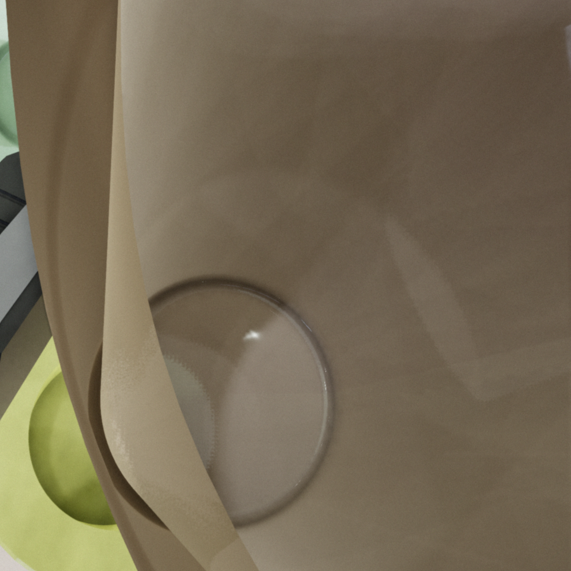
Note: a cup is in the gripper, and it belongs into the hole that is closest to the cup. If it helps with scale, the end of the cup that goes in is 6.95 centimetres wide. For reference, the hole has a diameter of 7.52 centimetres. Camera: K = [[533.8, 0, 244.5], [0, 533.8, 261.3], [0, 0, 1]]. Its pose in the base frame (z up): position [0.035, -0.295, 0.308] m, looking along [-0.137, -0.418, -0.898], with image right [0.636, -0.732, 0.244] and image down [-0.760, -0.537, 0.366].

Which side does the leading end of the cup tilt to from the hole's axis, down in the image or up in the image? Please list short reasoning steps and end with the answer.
Leading end at [221, 395]
50 mm back along its center line: [304, 359]
If it were straight, that would be at [320, 352]
The difference has a component of 8.9 px down in the image
At about 5.81 px/mm, that's 8.9 / 5.81 = 1.5 mm
Its tail end leans asin(1.5 / 50) = 2° that way, so its leading end points up in the image
Answer: Up
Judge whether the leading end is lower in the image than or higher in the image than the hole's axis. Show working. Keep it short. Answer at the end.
Leading end at [221, 395], hole at [129, 426]
Gap along the axis ≈ 96.0 mm
Pushed straight in, it lands at [140, 430]
Its miss has a component of 3.7 px down in the image
Scale that way ≈ 2.59 px/mm
Offset = 3.7 / 2.59 = 1.4 mm
Answer: Lower
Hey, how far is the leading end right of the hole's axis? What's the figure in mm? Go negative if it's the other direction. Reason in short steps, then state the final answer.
Leading end at [221, 395], hole at [129, 426]
Gap along the axis ≈ 96.0 mm
Pushed straight in, it lands at [140, 430]
Its miss has a component of 12.1 px right
Scale that way ≈ 2.47 px/mm
Offset = 12.1 / 2.47 = 4.9 mm
Answer: 4.9
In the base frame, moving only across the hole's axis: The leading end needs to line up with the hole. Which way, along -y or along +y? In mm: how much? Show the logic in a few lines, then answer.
Move right ≈ -4.9 mm, along [0.43, -0.90, -0.03]
Move down in the image ≈ -1.4 mm, along [-0.65, -0.33, 0.69]
y: -4.9 × -0.9 + -1.4 × -0.33 = 4.9 mm
Answer: 4.9 mm +y
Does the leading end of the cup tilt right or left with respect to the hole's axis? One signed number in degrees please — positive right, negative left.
4
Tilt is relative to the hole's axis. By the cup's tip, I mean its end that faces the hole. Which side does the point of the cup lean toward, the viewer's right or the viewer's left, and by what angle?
The viewer's right, 4°
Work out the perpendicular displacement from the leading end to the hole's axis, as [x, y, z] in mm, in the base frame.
[-1.2, 4.9, -0.8]
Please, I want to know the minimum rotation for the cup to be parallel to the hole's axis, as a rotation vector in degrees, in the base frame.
[2, 3, -2]
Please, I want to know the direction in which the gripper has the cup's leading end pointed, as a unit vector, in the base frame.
[-0.58, -0.32, -0.75]
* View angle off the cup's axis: 18°
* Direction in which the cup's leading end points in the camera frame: [-0.32, 0.34, 0.88]
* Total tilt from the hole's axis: 4°
